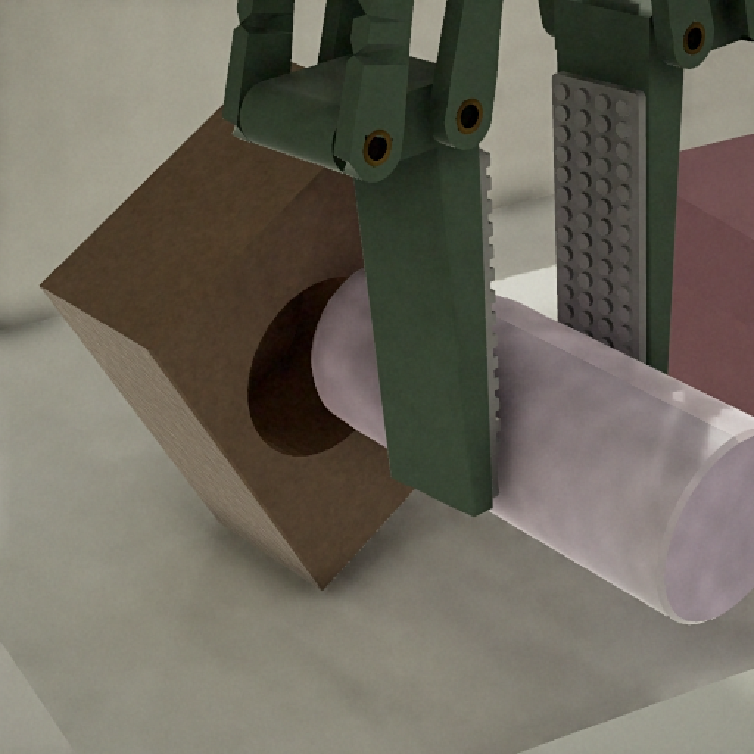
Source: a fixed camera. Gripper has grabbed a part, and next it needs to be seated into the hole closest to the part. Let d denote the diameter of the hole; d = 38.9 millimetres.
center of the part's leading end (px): [371, 333]
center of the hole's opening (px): [323, 367]
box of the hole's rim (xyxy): [247, 277, 395, 456]
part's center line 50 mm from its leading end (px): [546, 428]
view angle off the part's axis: 49°
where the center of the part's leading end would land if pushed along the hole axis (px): [365, 331]
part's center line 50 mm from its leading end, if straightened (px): [543, 422]
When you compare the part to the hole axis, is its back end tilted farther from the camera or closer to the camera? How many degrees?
farther, 2°
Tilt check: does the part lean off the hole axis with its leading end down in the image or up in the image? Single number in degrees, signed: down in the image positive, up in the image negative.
-1
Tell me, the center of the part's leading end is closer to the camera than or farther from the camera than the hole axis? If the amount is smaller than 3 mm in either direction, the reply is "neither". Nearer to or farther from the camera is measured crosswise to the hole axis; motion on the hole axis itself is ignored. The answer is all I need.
farther
